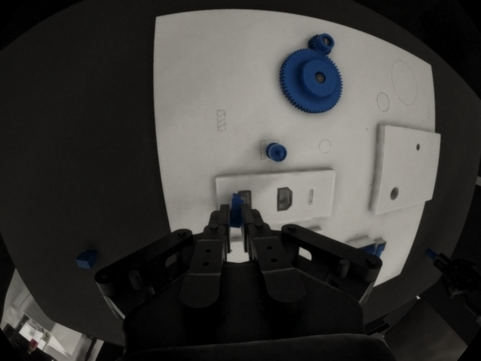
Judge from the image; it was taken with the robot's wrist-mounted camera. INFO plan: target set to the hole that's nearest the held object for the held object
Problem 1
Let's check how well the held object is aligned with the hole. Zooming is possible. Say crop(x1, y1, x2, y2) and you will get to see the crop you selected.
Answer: crop(180, 150, 280, 250)
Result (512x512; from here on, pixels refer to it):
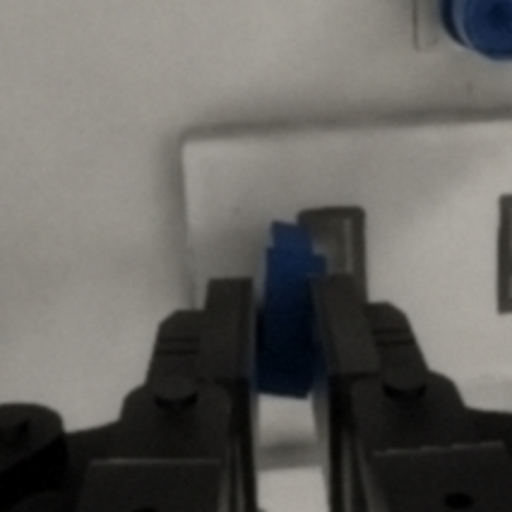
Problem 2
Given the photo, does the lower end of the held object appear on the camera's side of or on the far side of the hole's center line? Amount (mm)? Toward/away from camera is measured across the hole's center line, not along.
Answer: camera's side, 5.5 mm
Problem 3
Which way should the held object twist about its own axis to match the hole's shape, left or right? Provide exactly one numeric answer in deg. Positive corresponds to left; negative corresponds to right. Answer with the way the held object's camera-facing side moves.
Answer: 14
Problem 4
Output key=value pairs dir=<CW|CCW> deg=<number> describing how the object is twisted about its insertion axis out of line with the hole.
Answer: dir=CW deg=14
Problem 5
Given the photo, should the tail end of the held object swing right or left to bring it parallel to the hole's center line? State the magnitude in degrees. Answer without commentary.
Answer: right, 6°
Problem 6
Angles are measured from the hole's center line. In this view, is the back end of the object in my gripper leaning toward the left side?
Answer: Yes
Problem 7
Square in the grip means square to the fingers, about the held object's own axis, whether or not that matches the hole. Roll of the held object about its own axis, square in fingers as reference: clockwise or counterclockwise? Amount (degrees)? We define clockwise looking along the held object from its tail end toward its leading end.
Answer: clockwise, 13°
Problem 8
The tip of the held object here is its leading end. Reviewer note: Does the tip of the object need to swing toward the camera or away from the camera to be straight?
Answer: The tip needs to swing 14° away from the camera.
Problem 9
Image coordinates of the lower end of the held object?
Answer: x=279, y=267
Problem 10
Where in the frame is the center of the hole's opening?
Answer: x=333, y=272
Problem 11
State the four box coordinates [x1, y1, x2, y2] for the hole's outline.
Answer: [309, 218, 355, 323]
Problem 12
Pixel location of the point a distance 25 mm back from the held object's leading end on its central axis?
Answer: x=285, y=367
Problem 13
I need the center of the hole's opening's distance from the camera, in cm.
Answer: 17.5 cm
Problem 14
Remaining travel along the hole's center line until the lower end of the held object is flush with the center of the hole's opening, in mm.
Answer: 5.0 mm
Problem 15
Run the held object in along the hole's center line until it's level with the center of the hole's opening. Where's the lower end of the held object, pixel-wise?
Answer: x=277, y=257
